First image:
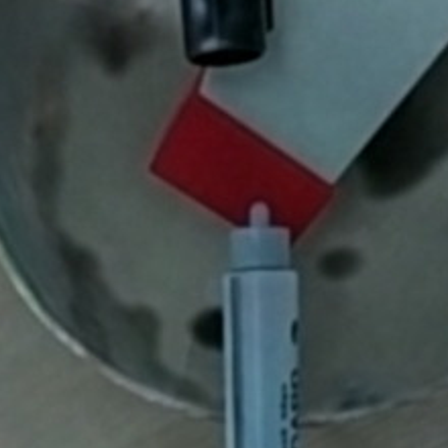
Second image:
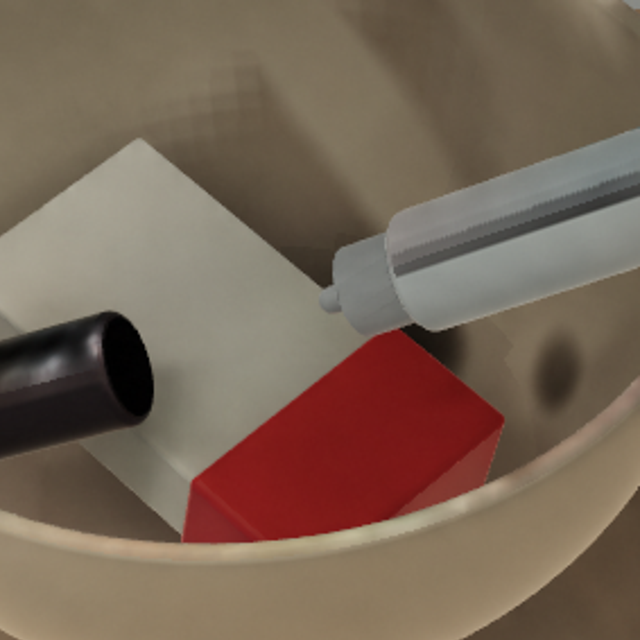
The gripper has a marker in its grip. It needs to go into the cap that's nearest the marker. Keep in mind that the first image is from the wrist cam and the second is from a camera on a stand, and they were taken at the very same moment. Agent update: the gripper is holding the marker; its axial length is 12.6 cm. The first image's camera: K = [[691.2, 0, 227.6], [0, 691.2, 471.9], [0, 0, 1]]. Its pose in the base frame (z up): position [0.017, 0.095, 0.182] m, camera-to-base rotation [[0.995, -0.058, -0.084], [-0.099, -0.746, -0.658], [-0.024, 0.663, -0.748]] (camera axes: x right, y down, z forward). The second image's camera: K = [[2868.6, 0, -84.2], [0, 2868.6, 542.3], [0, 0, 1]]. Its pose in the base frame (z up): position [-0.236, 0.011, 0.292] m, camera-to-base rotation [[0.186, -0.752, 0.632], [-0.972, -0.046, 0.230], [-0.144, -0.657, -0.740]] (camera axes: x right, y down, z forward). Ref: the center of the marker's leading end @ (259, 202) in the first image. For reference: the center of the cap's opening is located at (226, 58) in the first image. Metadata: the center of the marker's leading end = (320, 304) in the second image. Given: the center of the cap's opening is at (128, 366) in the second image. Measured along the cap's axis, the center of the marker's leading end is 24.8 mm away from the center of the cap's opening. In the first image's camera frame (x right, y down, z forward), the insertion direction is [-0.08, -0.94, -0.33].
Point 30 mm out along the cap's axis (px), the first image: (239, 233)
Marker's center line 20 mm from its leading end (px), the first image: (260, 308)
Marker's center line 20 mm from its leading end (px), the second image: (466, 255)
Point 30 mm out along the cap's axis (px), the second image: (350, 307)
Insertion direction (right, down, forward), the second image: [-0.85, 0.20, 0.49]
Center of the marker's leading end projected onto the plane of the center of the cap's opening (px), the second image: (140, 352)
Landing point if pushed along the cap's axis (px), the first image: (250, 58)
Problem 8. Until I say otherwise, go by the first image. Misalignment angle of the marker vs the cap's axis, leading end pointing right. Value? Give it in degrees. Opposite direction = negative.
+3
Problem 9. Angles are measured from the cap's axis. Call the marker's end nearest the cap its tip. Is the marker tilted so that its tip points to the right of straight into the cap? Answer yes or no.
yes
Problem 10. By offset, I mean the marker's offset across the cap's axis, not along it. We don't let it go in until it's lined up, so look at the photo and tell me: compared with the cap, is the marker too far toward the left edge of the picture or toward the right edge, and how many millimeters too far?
Toward the right edge, 4.3 mm
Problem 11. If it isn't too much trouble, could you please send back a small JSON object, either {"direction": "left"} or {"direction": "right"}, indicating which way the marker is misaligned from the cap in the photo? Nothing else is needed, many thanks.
{"direction": "right"}
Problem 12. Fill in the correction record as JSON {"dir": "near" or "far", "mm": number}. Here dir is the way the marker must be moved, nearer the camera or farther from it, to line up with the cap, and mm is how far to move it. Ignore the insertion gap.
{"dir": "near", "mm": 1.8}
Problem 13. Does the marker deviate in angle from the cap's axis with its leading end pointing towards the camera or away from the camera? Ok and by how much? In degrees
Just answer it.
7° away
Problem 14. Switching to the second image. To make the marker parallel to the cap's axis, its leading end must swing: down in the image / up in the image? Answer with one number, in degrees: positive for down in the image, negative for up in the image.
-3
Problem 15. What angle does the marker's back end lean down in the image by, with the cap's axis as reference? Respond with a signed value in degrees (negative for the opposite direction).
-3
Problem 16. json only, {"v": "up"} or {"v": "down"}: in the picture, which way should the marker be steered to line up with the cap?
{"v": "down"}
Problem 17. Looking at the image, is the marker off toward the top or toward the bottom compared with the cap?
It's off toward the top of the image.
